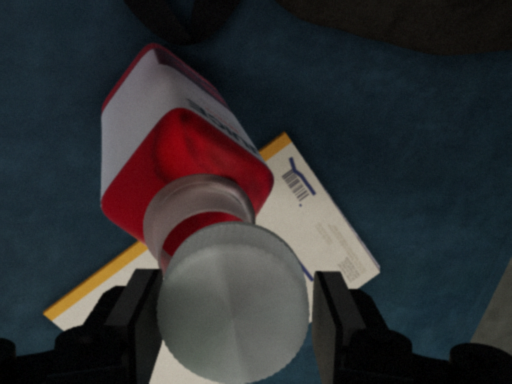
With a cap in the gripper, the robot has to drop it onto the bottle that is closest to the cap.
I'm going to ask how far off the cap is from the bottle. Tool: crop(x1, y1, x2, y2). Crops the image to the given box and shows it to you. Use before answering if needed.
crop(110, 124, 370, 384)
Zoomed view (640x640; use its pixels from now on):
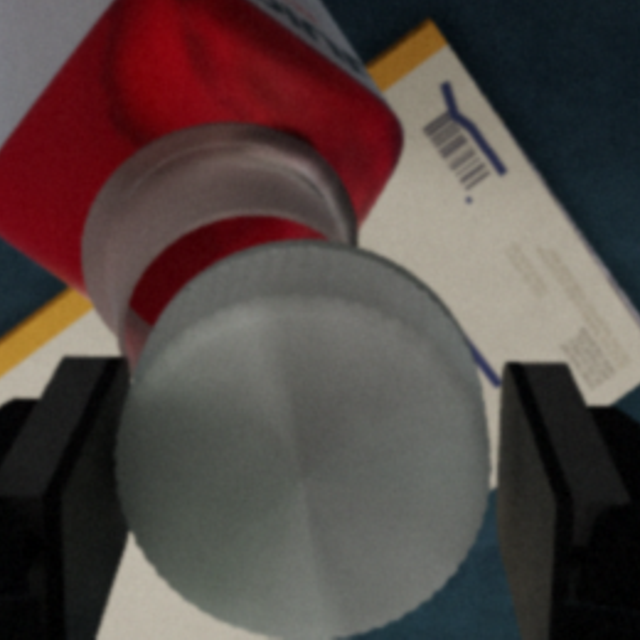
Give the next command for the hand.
Tilt the cap's tail end 10.1° right and 14.7° farther from the camera, pivoting on its leading end. Move the cap 4.0 mm left and 2.1 mm farther from the camera. Then slide it straight on.
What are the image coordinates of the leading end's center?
[309, 404]
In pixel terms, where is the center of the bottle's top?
[246, 323]
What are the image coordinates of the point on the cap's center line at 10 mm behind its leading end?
[306, 441]
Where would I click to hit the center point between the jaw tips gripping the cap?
[314, 459]
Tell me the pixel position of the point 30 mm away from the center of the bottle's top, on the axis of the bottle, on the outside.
[292, 461]
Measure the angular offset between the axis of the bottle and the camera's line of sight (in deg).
33.4
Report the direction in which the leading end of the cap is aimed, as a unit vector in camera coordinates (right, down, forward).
[-0.01, -0.25, 0.97]
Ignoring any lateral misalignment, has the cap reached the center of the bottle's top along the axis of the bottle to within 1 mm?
no
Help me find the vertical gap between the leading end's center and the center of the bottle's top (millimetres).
23.8
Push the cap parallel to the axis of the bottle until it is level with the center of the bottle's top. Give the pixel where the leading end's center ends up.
[270, 300]
